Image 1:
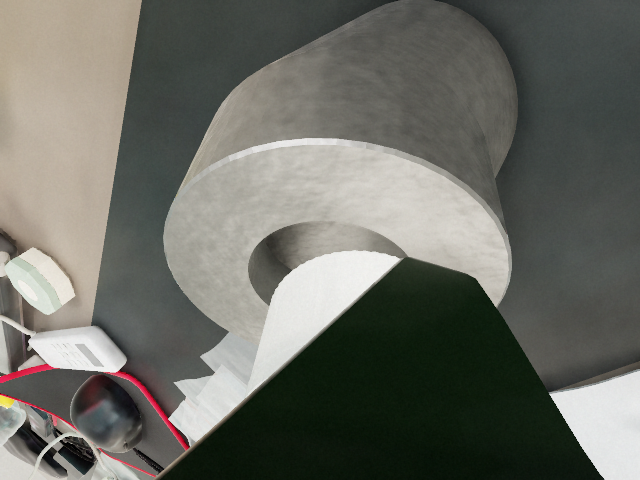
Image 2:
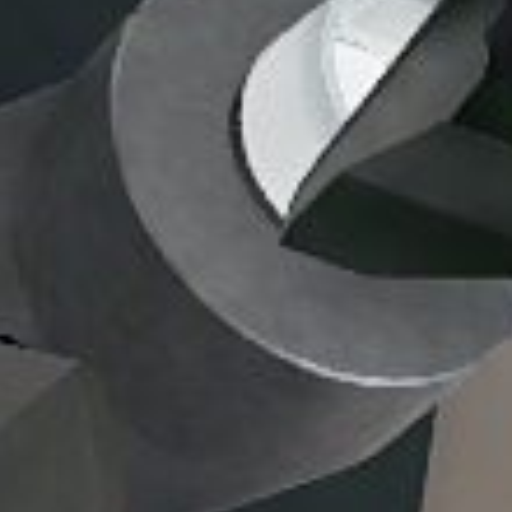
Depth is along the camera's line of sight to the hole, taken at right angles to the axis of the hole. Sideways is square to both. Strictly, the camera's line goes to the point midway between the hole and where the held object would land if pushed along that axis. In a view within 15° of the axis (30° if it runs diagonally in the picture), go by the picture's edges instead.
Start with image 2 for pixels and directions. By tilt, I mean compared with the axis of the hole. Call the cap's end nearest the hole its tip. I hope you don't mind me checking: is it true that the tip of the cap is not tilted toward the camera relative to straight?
Yes
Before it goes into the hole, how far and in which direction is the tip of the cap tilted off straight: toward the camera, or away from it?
4° away from the camera
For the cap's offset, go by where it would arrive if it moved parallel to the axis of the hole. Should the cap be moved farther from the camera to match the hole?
Yes
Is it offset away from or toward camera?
Toward
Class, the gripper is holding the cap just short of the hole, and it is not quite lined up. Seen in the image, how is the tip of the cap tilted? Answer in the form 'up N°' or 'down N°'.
up 5°
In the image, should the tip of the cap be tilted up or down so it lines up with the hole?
down
